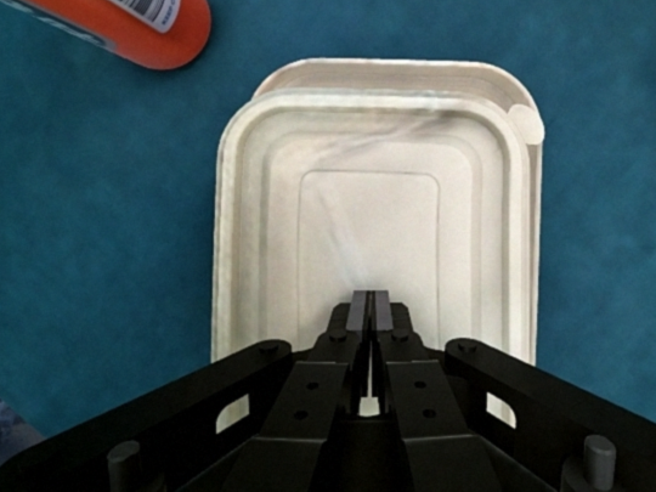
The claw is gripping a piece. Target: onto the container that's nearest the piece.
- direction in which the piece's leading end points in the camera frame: [-0.03, 0.02, 1.00]
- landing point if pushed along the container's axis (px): (377, 301)
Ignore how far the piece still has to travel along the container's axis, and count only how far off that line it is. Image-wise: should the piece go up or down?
Up
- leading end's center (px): (377, 309)
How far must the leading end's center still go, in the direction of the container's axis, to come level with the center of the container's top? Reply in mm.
Unclear from nearly end-on: probably 0 to 19 mm. A side view would help.
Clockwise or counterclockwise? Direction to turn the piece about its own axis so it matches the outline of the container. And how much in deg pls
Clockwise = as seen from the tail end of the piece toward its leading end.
counterclockwise, 1 deg
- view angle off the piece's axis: 14 deg
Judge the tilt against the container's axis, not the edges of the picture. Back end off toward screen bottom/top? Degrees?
Toward screen top, 3°
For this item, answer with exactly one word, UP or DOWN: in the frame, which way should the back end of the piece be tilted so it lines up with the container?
DOWN
